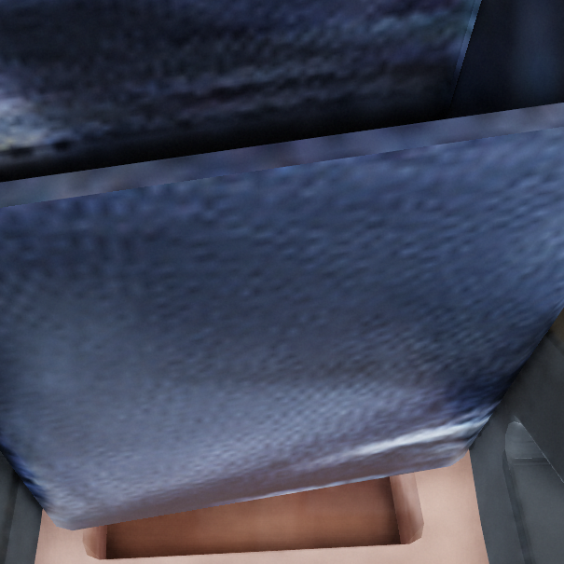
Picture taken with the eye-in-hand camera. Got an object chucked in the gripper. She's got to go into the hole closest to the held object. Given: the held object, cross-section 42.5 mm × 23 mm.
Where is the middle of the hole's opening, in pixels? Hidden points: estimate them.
[247, 455]
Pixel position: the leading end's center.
[243, 393]
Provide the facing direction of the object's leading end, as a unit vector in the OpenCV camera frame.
[0.04, 0.61, 0.79]
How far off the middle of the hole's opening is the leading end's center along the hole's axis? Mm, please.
22 mm
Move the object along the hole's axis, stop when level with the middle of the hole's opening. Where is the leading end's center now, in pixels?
[246, 452]
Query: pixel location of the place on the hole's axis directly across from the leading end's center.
[244, 397]
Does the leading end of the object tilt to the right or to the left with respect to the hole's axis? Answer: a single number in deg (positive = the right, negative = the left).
-1
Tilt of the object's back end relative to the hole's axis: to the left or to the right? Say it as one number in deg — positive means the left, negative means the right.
-1
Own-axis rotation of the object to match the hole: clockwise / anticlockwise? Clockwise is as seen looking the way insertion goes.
clockwise
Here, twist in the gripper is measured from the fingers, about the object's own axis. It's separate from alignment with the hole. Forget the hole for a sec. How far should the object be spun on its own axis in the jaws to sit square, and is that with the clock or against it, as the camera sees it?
9 degrees with the clock
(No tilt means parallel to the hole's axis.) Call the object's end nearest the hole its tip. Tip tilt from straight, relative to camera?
3° toward the camera.
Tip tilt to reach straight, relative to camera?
3° away from the camera.
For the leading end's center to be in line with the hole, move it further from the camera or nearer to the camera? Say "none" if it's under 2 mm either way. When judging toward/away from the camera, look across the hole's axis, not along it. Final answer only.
none
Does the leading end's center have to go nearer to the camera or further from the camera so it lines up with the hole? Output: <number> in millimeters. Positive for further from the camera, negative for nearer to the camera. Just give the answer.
0
